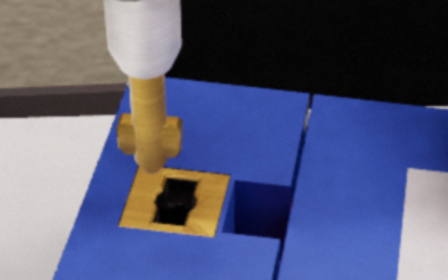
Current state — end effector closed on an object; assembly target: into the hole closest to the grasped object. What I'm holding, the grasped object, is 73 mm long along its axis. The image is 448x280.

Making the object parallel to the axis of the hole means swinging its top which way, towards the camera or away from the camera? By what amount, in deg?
away, 5°
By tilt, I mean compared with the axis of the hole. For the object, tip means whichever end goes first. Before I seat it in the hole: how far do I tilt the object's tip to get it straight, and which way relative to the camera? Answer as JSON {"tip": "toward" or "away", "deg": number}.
{"tip": "toward", "deg": 5}
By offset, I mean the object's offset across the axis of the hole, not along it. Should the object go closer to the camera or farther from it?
Farther
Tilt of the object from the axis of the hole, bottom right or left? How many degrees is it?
right, 1°
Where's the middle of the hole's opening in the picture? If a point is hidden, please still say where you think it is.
(175, 199)
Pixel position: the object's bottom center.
(152, 168)
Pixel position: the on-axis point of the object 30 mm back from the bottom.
(144, 38)
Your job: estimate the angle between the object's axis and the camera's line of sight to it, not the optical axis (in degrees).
45°
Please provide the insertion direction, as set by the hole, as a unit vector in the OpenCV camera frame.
[-0.07, 0.76, 0.65]
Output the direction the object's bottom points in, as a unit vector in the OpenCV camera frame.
[-0.07, 0.70, 0.71]
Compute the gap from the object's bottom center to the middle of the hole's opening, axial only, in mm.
11.4 mm
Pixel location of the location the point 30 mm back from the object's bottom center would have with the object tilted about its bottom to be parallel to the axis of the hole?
(146, 29)
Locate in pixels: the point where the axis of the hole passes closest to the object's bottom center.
(174, 153)
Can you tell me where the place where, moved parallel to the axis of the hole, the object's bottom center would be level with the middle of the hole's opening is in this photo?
(154, 215)
